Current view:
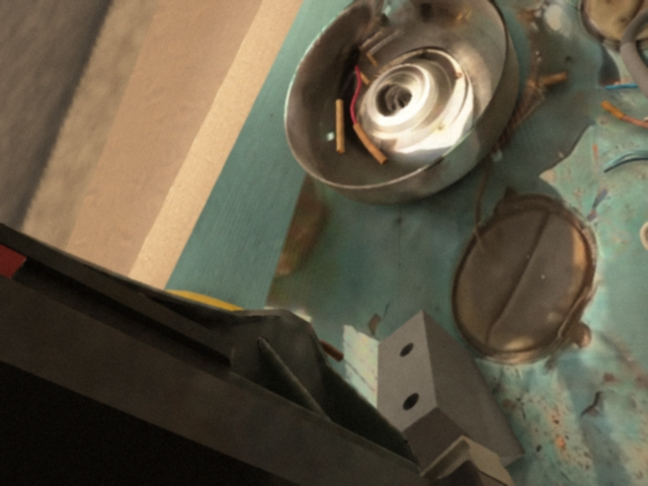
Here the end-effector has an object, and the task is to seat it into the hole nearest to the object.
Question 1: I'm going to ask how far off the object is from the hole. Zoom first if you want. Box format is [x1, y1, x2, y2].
[310, 310, 440, 440]
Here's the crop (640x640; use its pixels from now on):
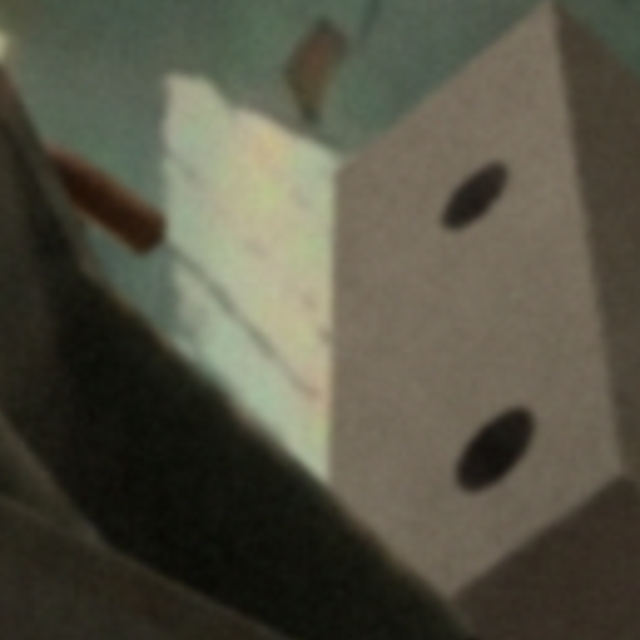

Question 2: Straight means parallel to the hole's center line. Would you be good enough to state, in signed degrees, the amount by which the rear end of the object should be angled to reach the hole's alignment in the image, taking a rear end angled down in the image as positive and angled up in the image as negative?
-10.1°

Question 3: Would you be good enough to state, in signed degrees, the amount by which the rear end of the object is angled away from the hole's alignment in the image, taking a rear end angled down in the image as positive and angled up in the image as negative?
+10.1°

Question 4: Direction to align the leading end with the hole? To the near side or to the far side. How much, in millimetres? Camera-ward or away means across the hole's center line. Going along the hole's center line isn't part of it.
near side, 6 mm

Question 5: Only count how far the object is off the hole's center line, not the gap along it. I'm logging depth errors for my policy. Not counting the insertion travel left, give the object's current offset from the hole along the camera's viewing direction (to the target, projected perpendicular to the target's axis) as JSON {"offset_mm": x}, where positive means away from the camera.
{"offset_mm": 6}

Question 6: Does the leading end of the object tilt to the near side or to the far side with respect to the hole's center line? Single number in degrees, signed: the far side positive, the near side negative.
14.3
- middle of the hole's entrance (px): [495, 449]
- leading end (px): [151, 234]
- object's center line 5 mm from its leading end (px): [100, 205]
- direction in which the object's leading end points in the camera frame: [0.75, 0.51, 0.42]
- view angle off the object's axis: 56.6°
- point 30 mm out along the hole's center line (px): [198, 185]
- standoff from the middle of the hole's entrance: 28 mm
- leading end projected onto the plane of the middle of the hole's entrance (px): [425, 475]
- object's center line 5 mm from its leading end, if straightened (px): [101, 190]
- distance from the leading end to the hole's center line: 7 mm
